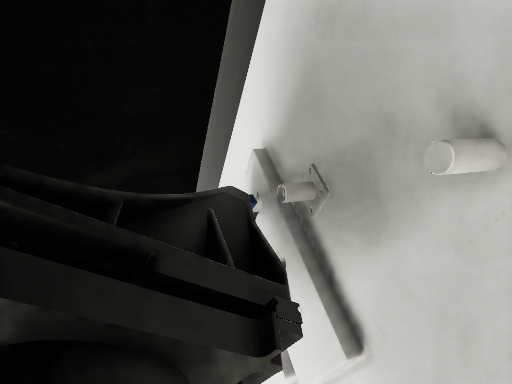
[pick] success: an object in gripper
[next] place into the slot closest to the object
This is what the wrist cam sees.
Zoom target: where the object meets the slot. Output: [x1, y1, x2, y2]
[200, 160, 300, 260]
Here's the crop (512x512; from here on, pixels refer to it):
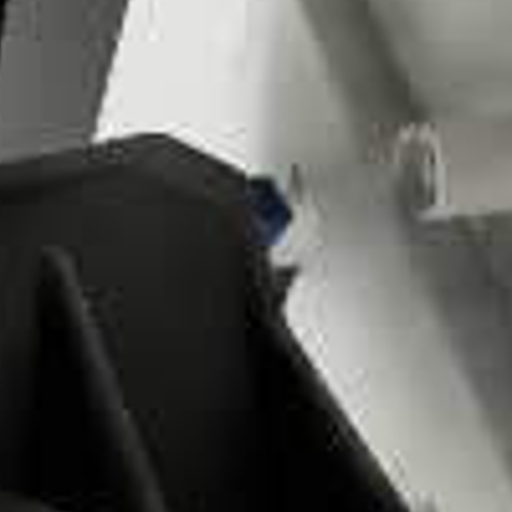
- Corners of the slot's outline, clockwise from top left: (294, 161), (318, 221), (273, 329), (251, 272)
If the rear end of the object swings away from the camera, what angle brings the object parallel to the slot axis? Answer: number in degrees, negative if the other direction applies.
23
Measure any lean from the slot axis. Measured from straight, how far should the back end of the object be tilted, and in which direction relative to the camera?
23°, away from the camera
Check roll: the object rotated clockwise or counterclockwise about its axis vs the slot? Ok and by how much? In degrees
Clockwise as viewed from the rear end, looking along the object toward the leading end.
Counterclockwise, 2°
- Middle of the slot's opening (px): (283, 247)
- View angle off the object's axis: 46°
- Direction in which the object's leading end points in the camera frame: [0.70, 0.02, 0.71]
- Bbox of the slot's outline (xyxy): [251, 161, 318, 329]
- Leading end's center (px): (241, 248)
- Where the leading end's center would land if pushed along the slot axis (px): (282, 244)
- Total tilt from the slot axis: 23°
